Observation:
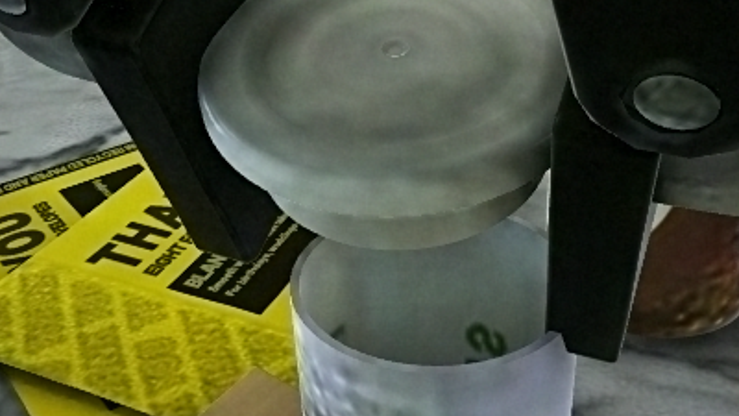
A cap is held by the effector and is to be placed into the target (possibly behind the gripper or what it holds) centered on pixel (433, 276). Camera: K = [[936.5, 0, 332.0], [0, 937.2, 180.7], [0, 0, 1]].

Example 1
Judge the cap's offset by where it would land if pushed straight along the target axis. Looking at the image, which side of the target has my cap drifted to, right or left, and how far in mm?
Left, 2.9 mm
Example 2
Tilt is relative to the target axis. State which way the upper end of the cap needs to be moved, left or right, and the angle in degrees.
Right, 2 degrees
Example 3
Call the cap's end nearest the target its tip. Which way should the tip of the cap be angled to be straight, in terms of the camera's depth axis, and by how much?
Toward the camera, 15°
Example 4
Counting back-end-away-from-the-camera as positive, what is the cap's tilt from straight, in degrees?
-15 degrees
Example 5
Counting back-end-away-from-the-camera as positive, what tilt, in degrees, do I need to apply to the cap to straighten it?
15 degrees
